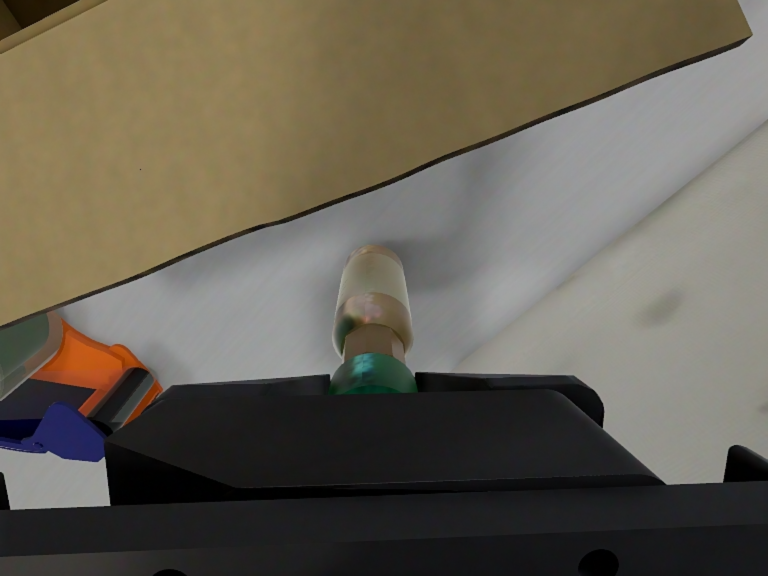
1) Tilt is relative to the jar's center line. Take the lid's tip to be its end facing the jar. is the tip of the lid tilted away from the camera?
yes
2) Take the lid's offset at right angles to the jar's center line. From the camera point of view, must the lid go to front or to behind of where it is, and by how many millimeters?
To behind, 4 mm
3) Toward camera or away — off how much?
4 mm toward the camera.
